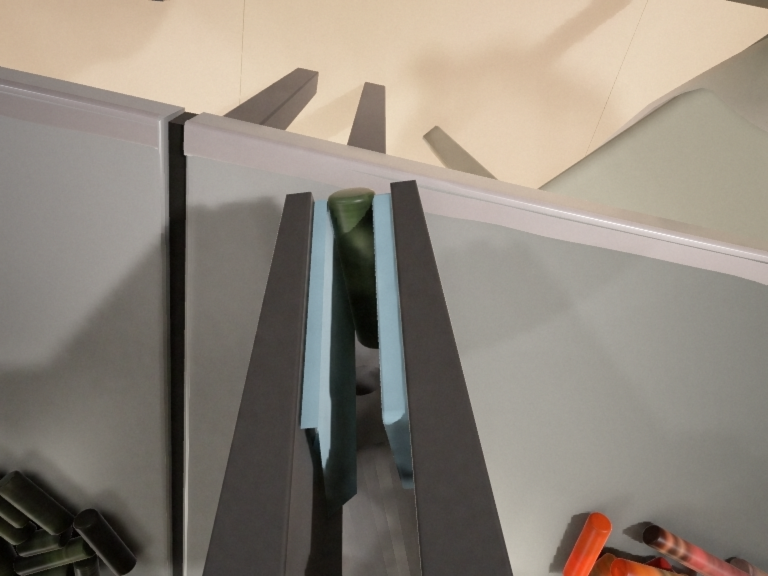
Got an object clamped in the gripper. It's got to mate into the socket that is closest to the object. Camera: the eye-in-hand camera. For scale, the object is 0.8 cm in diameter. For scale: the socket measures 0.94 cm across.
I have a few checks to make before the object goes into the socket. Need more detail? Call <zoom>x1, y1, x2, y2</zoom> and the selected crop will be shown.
<zoom>210, 160, 500, 450</zoom>
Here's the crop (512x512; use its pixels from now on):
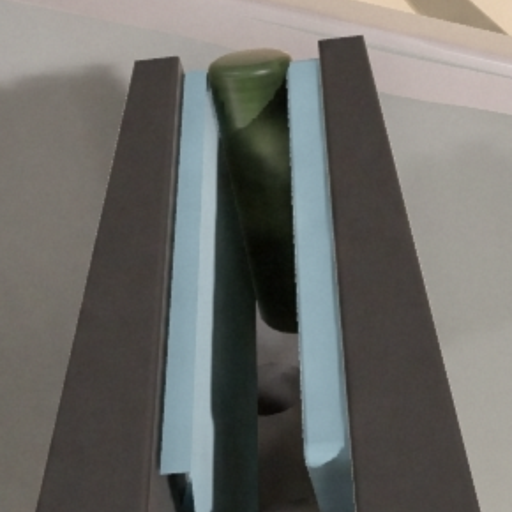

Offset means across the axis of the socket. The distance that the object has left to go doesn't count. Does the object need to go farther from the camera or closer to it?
Closer to the camera, by 1.8 mm.

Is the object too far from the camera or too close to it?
Too far from the camera, by 1.8 mm.

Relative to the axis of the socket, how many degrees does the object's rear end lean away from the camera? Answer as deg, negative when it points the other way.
-9

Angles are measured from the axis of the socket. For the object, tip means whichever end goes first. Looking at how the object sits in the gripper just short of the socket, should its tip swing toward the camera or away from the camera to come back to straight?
Its tip should swing 9° toward the camera.

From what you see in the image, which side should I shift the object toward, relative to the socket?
The left

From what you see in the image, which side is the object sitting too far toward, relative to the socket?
The right
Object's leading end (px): [296, 317]
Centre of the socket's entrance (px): [268, 388]
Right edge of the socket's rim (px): [308, 380]
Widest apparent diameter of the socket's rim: 80 px
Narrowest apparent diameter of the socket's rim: 51 px
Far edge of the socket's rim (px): [264, 363]
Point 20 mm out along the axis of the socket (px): [238, 244]
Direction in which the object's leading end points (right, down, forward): [0.12, 0.77, 0.62]
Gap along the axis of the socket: 7.9 mm
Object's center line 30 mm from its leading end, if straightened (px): [253, 71]
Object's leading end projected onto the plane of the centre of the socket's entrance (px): [306, 371]
